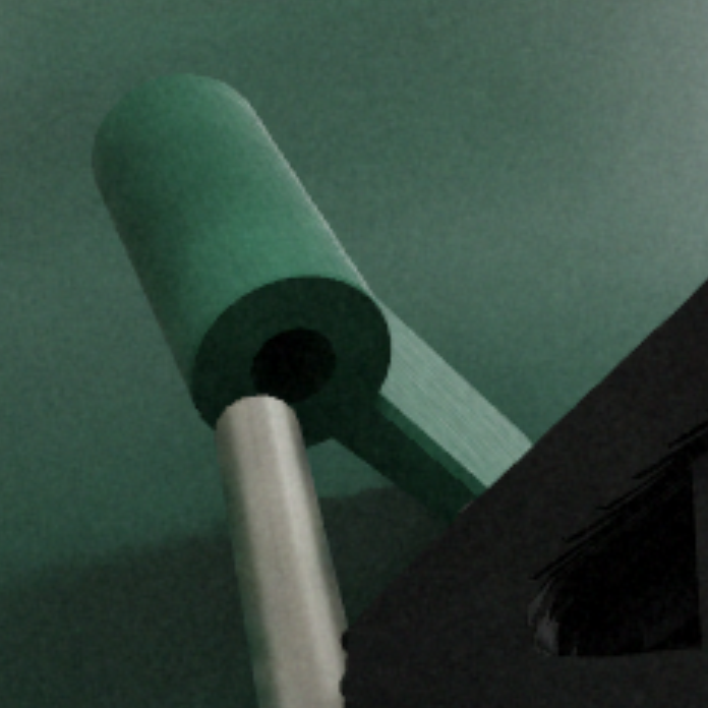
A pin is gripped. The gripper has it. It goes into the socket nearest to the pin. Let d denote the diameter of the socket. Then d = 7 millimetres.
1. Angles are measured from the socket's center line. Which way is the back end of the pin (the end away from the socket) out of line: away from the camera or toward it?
Toward it
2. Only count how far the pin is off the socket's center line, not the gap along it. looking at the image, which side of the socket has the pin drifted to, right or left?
left
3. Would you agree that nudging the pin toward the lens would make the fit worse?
Yes
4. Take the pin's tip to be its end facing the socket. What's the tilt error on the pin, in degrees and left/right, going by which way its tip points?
7.8° right
